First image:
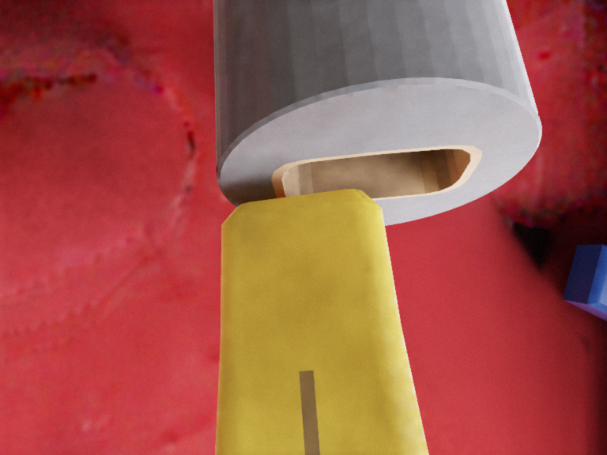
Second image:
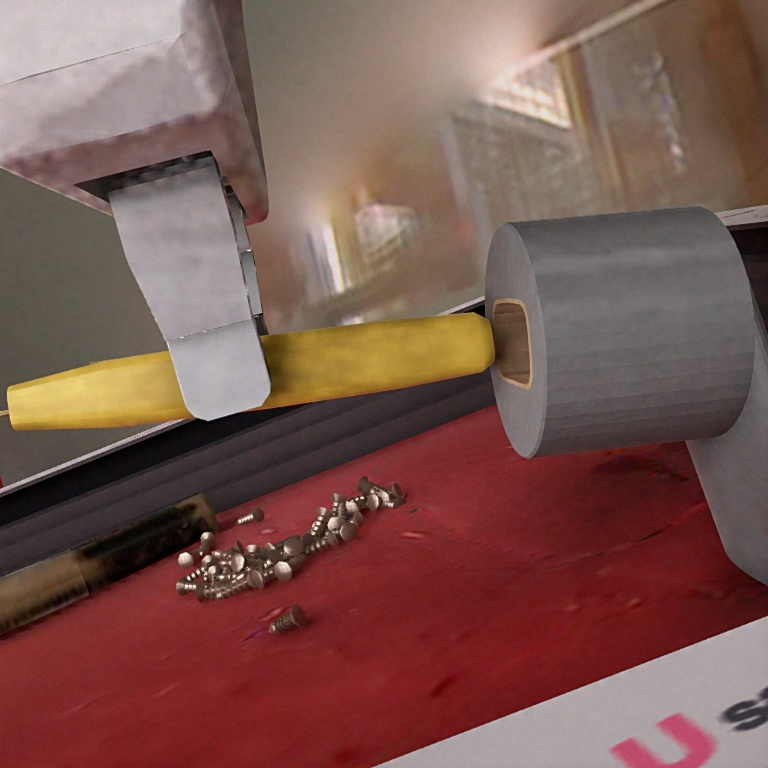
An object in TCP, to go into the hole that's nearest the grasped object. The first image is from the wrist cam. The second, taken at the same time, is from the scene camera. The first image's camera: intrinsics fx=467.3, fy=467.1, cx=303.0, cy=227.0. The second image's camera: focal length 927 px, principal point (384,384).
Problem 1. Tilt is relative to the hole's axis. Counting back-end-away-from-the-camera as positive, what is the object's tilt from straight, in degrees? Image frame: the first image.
3 degrees
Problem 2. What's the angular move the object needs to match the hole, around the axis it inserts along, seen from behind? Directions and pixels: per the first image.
7 degrees clockwise
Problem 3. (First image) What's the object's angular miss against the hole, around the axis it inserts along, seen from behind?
7 degrees counterclockwise
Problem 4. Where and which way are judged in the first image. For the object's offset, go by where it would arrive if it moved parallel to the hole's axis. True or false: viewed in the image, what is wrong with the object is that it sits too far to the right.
False
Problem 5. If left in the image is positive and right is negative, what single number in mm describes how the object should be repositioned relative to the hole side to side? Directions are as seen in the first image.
-13 mm
